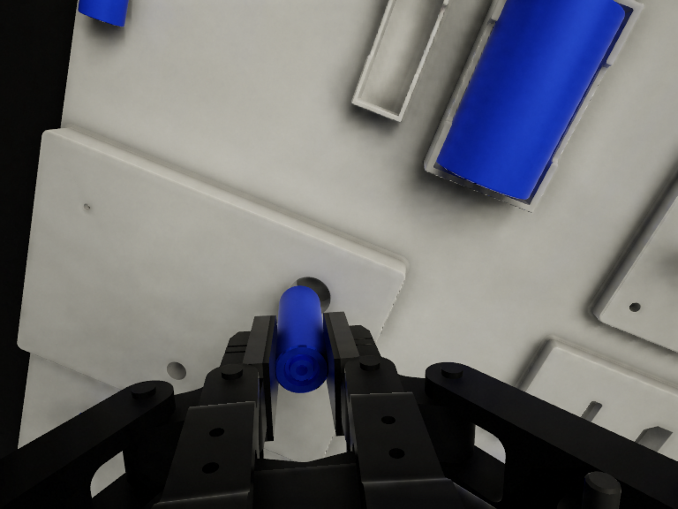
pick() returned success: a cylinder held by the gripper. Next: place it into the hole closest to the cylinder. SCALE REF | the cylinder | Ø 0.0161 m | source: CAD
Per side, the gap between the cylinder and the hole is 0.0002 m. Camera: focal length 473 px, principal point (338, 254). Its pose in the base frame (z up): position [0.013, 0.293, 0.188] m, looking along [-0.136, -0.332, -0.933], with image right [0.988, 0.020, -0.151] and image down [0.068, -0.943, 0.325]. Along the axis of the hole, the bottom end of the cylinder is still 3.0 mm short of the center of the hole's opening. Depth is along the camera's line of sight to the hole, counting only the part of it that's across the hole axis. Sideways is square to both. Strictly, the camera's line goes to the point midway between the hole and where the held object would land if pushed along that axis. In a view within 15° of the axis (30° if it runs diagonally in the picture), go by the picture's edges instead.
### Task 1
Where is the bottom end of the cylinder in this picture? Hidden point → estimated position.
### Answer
(299, 304)
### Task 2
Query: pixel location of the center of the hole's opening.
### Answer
(309, 297)
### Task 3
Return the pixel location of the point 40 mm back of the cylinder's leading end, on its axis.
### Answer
(301, 354)
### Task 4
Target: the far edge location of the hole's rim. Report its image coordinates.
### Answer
(300, 313)
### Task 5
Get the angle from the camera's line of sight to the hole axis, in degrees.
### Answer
27°
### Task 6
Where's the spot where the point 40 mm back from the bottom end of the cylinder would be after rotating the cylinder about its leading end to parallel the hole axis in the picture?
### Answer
(270, 358)
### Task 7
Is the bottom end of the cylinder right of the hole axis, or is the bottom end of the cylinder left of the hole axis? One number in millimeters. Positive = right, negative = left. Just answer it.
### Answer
-2
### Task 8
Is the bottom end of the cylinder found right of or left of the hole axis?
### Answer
Left
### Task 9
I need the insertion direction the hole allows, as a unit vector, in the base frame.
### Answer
[0.00, 0.00, -1.00]
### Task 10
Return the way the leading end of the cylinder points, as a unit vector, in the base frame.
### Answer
[-0.24, -0.04, -0.97]
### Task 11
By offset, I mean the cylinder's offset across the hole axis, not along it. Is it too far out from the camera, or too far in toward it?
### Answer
Too far out from the camera, 3 mm.
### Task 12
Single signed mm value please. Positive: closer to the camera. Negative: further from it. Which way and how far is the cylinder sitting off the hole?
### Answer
-3
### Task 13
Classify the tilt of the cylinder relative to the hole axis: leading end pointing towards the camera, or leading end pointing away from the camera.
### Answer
Away
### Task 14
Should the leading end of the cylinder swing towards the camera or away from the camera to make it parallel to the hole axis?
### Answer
Towards
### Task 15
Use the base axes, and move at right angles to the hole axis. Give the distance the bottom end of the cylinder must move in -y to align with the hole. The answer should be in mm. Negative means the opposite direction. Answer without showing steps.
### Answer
-2
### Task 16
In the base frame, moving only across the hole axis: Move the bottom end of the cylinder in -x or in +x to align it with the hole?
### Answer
+x
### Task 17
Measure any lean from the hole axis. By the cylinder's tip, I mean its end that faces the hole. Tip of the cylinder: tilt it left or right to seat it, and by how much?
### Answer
Right by 11°
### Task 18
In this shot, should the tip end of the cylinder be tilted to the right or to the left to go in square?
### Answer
It should be tilted to the right.
